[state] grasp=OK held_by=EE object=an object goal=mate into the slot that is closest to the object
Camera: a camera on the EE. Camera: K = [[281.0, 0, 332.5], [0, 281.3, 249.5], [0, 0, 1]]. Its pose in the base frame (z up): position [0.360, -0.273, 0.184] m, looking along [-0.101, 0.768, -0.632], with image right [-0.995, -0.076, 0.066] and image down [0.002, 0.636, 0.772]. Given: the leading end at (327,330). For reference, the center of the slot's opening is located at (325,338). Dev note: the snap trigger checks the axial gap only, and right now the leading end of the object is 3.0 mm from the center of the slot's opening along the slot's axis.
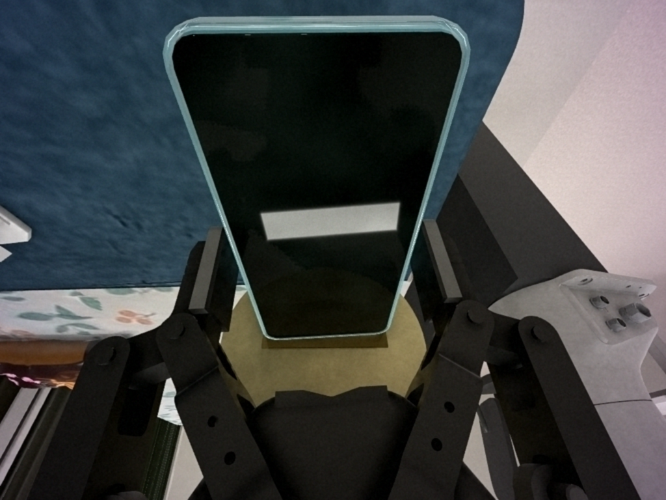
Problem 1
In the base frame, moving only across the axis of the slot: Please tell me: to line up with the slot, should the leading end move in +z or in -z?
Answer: +z

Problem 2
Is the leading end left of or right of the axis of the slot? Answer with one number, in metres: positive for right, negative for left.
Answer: 0.0001

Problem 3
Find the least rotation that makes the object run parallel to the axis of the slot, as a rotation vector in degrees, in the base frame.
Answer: [-4, 0, -4]

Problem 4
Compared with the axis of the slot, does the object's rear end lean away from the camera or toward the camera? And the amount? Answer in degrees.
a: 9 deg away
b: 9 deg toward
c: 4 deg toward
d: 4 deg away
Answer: d

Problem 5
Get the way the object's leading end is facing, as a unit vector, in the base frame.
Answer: [-0.07, 0.99, 0.08]

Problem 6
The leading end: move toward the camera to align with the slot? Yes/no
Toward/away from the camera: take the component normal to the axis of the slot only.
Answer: yes

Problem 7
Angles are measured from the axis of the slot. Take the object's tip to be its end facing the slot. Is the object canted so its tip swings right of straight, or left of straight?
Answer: Right

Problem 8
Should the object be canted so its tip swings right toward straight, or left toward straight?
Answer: Left

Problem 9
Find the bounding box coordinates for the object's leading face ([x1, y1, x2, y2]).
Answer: [272, 320, 381, 340]

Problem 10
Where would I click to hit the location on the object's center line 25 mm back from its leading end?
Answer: (326,308)

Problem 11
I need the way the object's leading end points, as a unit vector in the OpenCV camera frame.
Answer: [0.00, 0.69, 0.72]

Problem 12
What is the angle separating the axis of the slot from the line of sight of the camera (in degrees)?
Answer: 22

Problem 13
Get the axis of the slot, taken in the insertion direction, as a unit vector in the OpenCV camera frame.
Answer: [-0.08, 0.64, 0.77]

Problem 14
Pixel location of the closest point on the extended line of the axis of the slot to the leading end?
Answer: (326,336)

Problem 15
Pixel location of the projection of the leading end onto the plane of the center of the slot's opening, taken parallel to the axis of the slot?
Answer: (326,332)
